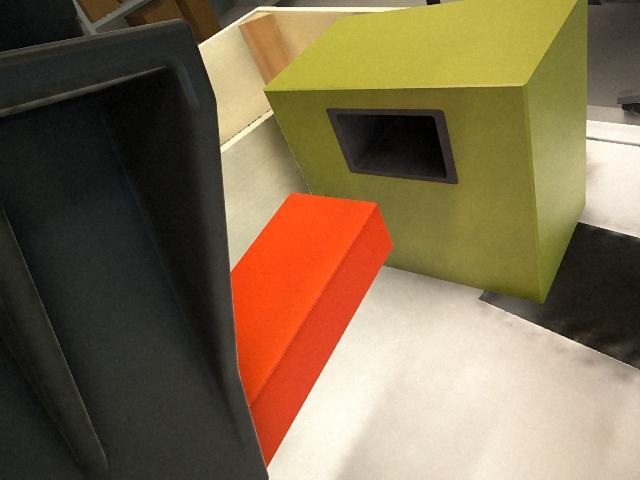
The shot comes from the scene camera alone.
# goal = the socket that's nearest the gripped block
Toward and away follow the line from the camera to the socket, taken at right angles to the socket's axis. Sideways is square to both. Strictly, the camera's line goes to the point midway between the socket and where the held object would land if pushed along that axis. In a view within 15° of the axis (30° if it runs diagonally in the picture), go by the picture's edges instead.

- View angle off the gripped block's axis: 58°
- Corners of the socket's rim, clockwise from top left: (335, 113), (434, 115), (448, 178), (355, 168)
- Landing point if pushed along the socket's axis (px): (395, 147)
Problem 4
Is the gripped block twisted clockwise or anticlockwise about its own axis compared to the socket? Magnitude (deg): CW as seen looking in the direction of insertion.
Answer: 0°
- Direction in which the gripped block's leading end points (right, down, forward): [0.49, -0.73, 0.47]
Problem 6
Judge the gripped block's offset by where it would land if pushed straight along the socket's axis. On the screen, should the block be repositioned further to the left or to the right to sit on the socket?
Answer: It should be repositioned further to the left.
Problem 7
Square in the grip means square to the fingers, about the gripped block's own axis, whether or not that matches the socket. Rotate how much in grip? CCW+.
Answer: +7°
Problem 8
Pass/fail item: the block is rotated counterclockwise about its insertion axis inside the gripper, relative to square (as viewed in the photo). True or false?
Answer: False
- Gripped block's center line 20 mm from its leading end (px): (303, 275)
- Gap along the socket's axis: 30.8 mm
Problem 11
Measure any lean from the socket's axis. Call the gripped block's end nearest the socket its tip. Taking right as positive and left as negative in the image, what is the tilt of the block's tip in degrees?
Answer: -3°
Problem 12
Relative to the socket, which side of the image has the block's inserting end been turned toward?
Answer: Left
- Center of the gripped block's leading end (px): (341, 217)
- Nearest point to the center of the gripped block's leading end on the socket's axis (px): (336, 214)
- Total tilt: 3°
